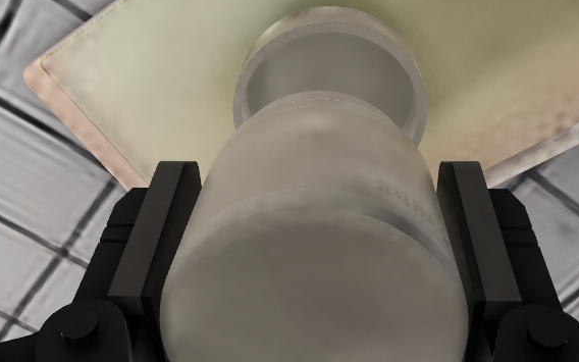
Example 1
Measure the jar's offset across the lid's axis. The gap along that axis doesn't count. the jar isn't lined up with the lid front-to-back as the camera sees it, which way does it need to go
forward, toward the camera

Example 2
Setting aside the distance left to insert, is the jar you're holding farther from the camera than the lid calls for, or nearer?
Farther

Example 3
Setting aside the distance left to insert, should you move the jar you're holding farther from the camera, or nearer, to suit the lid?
Nearer

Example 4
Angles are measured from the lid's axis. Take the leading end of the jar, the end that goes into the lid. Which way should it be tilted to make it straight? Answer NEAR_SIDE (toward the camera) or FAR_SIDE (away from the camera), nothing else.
NEAR_SIDE

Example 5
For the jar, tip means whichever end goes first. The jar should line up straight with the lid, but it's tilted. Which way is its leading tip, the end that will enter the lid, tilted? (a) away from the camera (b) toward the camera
a

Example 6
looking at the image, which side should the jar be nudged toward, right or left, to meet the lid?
right
